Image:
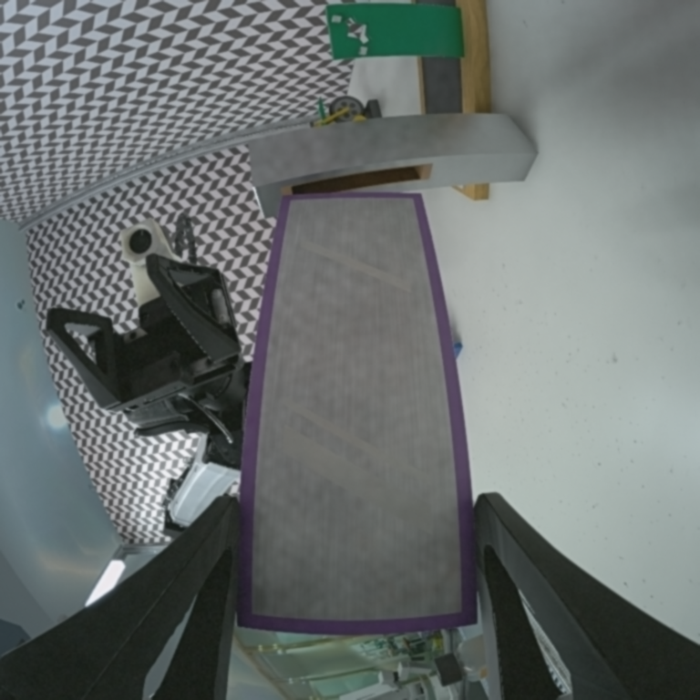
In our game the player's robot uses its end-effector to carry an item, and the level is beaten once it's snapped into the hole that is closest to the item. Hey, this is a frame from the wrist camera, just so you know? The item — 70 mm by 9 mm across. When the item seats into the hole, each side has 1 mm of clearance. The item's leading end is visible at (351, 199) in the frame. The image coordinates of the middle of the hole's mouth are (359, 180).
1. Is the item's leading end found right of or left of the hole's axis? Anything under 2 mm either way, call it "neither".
left
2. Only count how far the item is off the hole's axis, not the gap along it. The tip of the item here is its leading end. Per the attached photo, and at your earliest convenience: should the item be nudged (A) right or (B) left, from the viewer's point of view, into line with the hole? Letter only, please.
A
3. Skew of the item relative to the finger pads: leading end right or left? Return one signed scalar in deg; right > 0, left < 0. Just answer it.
0
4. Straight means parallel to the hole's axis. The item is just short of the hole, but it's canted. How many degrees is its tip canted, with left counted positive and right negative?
-10°
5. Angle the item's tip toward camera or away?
toward
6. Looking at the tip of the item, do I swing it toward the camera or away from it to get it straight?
Toward
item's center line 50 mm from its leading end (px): (352, 271)
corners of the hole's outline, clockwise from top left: (290, 186), (423, 165), (420, 179), (293, 200)
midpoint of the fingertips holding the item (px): (357, 513)
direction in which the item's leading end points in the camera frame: [-0.01, -0.88, 0.48]
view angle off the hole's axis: 45°
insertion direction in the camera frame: [-0.24, -0.92, 0.32]
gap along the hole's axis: 13.0 mm
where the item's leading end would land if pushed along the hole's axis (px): (345, 182)
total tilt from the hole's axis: 17°
